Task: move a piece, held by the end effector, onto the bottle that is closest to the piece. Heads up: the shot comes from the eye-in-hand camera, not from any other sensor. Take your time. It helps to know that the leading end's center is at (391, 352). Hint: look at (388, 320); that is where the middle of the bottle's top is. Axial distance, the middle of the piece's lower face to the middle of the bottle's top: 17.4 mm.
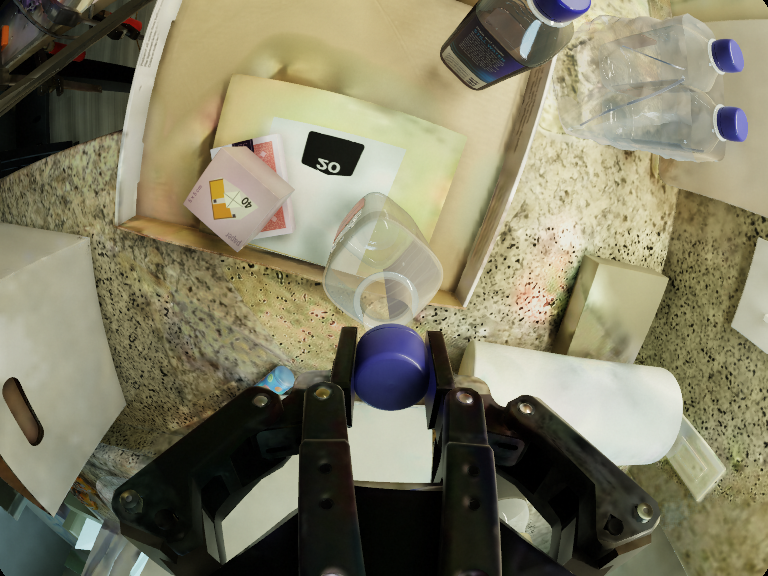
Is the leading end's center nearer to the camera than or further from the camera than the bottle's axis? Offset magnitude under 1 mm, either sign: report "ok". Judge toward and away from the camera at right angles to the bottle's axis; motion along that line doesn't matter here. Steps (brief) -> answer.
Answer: Leading end at (391, 352), bottle at (388, 320)
Gap along the axis ≈ 17.4 mm
Pushed straight on, it lands at (388, 330)
Its miss has a component of 9.9 px further from the camera
Scale that way ≈ 1.86 px/mm
Offset = 9.9 / 1.86 = 5.3 mm
So: further
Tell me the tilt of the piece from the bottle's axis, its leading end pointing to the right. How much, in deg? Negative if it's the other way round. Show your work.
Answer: Leading end at (391, 352)
20 mm back along its center line: (391, 382)
If it were straight, that would be at (394, 383)
The difference has a component of 3.4 px to the left
At about 2.72 px/mm, that's 3.4 / 2.72 = 1.2 mm
Its rear end leans asin(1.2 / 20) = 3° that way, so its leading end points to the right
So: +3
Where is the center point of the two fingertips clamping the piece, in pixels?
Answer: (391, 346)
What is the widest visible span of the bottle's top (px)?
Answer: 51
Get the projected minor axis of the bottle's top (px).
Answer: 43
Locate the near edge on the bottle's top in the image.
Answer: (385, 297)
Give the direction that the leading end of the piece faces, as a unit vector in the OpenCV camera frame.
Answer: [0.01, -0.41, 0.91]
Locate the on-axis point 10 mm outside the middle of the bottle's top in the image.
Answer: (389, 332)
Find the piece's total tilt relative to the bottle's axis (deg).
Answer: 4
